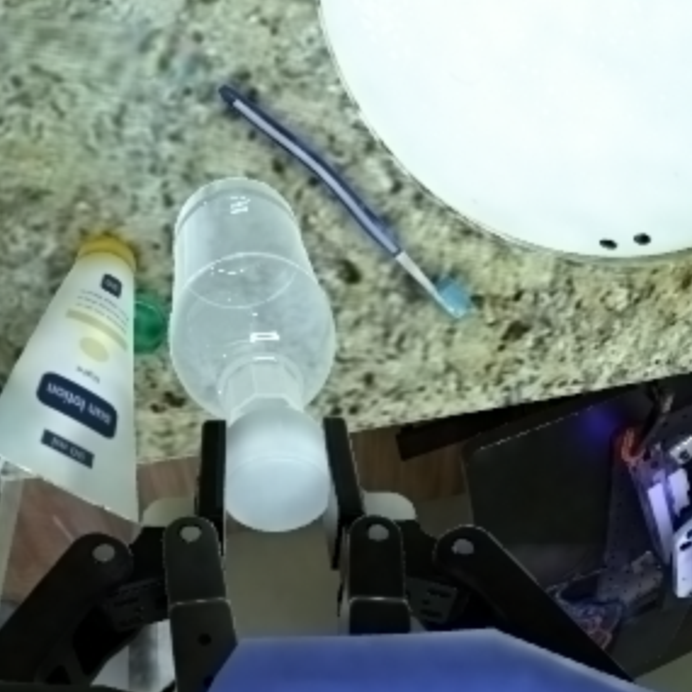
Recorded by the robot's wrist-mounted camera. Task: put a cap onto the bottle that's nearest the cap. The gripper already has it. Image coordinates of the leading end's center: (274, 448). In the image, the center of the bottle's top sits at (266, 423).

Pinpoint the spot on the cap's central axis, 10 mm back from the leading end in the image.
(275, 473)

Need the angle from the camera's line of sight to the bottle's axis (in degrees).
39

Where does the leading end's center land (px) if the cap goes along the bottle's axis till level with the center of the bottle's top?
(266, 407)

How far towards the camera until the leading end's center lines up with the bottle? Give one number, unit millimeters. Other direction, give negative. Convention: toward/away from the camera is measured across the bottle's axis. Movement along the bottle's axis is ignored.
-6

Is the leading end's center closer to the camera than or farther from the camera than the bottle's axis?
Closer
